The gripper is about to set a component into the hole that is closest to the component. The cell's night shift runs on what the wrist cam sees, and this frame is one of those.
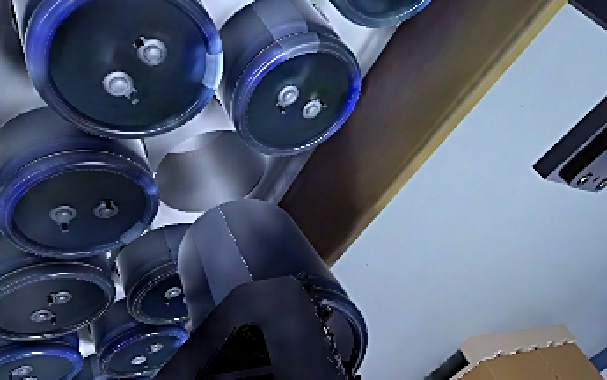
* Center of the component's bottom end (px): (241, 253)
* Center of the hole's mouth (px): (212, 175)
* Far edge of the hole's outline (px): (226, 207)
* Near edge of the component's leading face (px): (217, 202)
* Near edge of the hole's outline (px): (195, 136)
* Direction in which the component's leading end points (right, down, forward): [-0.39, -0.46, 0.80]
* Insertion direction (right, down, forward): [-0.45, -0.75, 0.48]
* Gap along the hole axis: 0.0337 m
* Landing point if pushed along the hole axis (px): (206, 177)
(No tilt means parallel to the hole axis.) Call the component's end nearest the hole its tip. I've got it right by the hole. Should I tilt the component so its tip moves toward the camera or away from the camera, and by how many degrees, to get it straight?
Tip toward the camera, 25°
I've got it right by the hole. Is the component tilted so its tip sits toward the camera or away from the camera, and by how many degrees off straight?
Tip away from the camera, 25°
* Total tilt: 25°
